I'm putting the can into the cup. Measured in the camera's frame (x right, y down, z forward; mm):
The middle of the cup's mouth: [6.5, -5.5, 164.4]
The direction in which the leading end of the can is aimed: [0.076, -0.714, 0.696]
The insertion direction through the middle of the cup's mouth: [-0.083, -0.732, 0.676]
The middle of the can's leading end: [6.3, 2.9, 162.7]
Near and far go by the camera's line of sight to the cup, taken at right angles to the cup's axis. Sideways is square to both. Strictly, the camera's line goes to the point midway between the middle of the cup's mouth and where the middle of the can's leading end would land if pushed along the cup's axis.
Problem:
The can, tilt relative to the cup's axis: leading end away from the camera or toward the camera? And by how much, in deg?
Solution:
3 degrees away
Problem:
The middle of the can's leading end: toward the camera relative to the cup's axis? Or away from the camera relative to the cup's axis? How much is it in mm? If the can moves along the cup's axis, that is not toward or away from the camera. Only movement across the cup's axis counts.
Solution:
4 mm away
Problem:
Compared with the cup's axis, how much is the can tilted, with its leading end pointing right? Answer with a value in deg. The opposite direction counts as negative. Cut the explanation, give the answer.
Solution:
9
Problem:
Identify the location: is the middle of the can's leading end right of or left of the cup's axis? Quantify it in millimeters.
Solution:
1 mm left
